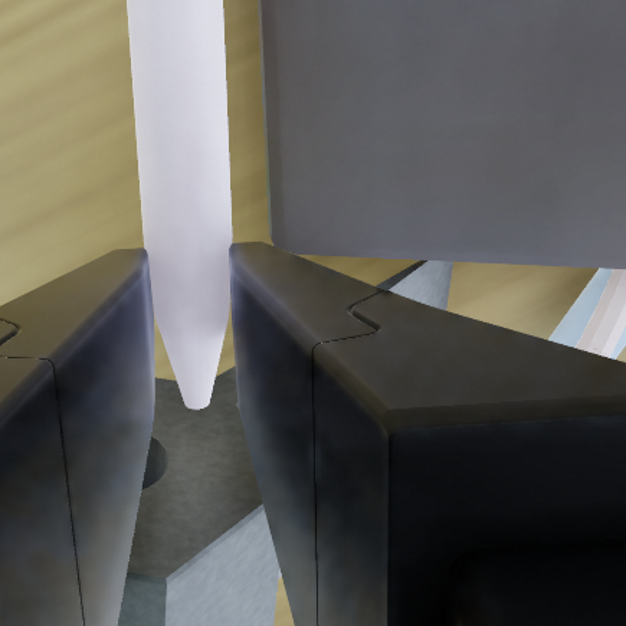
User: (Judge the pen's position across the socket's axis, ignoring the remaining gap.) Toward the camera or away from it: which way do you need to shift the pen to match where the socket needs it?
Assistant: Toward
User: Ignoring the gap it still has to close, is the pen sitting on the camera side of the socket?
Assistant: No
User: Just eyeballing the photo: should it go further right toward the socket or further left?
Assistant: It should go further left.
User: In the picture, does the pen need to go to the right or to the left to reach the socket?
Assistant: It needs to go to the left.
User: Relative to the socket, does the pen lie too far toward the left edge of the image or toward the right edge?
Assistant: It lies too far toward the right edge.
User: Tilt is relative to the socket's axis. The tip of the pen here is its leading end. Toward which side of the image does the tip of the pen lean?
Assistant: Right
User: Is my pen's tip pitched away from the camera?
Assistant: No.
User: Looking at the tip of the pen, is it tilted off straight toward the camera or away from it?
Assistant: Toward
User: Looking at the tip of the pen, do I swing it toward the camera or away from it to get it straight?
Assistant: Away
